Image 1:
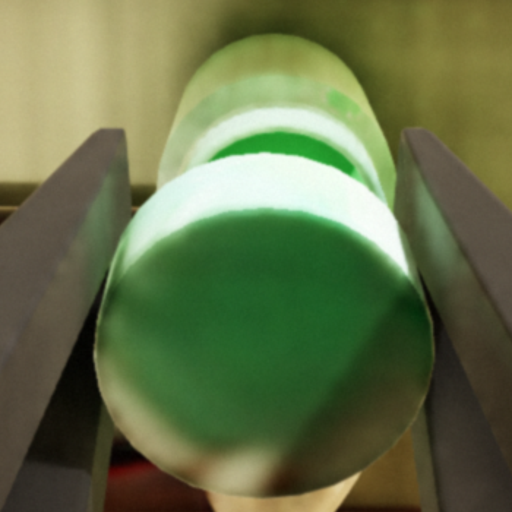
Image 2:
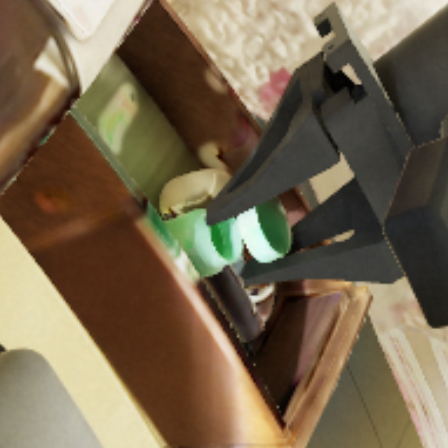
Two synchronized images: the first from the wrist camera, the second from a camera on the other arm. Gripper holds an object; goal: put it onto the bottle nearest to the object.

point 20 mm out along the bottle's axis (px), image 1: (282, 301)
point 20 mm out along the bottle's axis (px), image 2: (257, 224)
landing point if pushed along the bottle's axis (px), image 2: (228, 238)
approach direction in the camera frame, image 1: [0.00, -0.12, 0.99]
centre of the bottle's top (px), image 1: (278, 229)
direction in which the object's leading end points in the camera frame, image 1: [-0.01, -0.28, 0.96]
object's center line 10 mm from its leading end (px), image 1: (264, 354)
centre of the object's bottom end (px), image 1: (263, 291)
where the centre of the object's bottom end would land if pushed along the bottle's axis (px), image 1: (263, 229)
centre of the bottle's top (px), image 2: (226, 235)
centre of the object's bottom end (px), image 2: (255, 229)
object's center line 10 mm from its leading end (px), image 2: (272, 221)

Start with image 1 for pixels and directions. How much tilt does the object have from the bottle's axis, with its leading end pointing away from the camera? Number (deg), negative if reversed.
-9.5

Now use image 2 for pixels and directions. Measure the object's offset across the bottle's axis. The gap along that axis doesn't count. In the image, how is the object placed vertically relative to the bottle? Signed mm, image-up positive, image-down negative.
-2 mm
